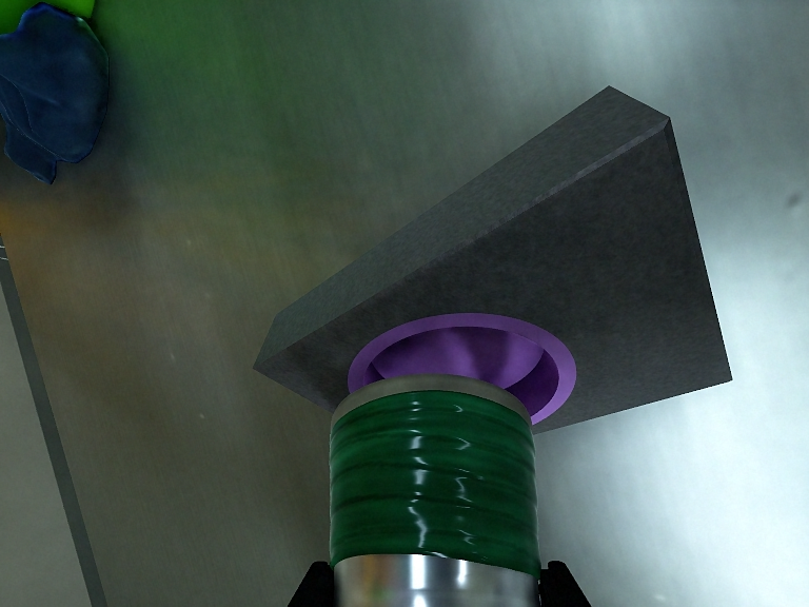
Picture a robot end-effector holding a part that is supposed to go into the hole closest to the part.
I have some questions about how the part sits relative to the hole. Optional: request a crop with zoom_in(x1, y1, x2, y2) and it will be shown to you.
zoom_in(150, 147, 610, 607)
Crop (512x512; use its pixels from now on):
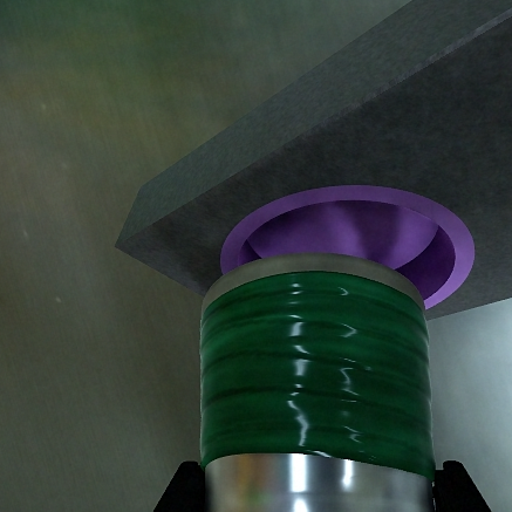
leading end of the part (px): (311, 315)
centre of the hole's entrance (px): (343, 272)
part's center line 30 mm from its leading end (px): (314, 454)
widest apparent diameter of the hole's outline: 218 px
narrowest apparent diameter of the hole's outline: 120 px
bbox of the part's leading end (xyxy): [203, 250, 423, 359]
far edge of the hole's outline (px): (343, 321)
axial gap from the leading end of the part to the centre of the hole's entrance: 11.6 mm
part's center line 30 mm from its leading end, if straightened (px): (314, 454)
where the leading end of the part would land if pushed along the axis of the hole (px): (310, 276)
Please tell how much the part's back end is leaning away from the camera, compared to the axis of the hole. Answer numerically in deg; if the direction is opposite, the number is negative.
-1
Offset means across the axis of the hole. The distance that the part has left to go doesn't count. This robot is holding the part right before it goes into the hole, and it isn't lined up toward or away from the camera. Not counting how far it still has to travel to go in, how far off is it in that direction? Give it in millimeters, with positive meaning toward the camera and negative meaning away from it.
-2.0 mm
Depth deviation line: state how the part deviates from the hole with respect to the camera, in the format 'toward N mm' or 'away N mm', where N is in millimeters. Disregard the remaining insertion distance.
away 2.0 mm
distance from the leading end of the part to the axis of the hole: 9.5 mm
